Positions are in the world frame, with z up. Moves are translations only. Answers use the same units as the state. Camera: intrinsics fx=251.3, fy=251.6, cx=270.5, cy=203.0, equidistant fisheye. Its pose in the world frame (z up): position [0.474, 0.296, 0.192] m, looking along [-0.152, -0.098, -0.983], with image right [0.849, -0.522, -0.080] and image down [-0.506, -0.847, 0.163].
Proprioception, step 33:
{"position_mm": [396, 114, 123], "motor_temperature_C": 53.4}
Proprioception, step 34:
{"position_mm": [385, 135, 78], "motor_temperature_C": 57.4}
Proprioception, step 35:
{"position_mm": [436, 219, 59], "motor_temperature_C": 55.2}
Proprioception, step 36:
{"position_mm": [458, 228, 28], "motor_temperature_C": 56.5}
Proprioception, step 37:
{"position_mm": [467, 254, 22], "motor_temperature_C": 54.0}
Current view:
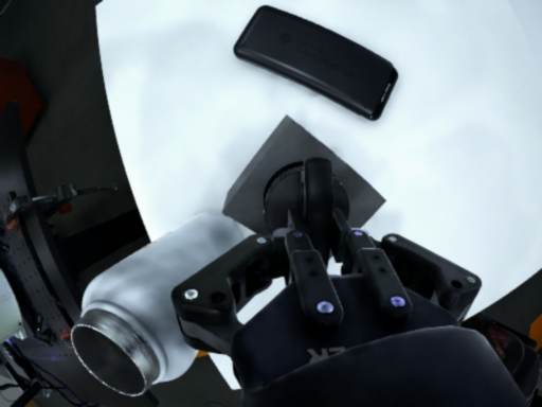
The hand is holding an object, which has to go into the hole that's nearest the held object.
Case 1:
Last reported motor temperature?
54.0 C

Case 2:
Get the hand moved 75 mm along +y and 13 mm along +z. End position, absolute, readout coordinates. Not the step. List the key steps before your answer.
Now at [467, 254, 22]
Move by [0, 75, 13]
x: 467 + 0 = 467
y: 254 + 75 = 329
z: 22 + 13 = 35
Answer: [467, 329, 35]

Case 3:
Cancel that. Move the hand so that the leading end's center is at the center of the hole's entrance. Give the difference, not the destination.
[1, 2, -10]

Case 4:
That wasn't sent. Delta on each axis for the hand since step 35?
[31, 35, -37]
